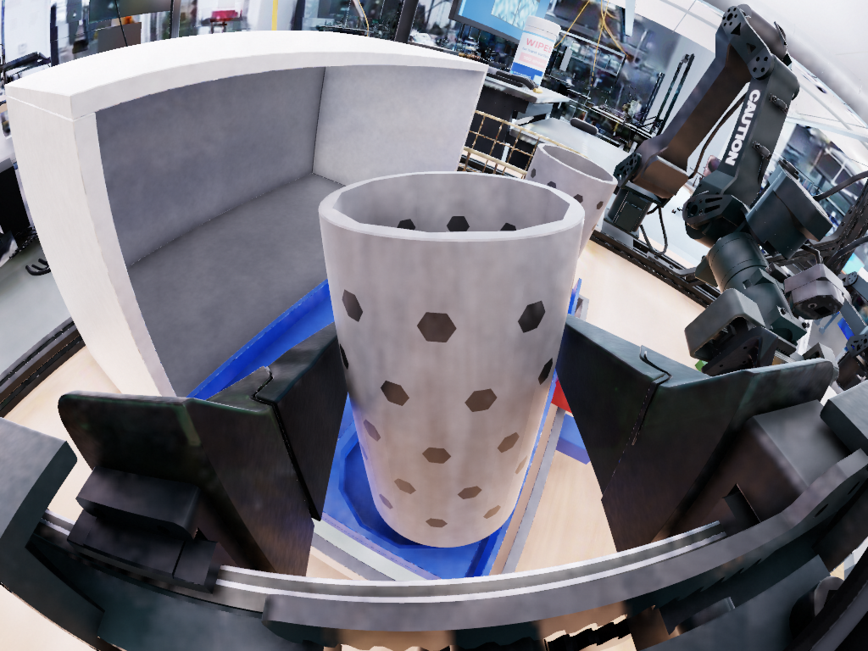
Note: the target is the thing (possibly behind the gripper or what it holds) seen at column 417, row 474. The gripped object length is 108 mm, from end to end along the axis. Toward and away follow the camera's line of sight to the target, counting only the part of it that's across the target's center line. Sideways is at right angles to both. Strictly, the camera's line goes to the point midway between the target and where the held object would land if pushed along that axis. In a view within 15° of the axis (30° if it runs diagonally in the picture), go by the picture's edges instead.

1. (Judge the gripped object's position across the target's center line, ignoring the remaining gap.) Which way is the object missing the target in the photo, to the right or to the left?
It's missing it to the right.
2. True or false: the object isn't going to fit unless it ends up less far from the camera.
False
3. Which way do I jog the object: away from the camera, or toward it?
away
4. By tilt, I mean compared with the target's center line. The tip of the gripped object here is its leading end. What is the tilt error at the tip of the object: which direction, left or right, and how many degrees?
Right, 17°
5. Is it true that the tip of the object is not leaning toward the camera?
No
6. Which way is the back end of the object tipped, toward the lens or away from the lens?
Away from the lens
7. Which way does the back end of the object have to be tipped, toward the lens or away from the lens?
Toward the lens
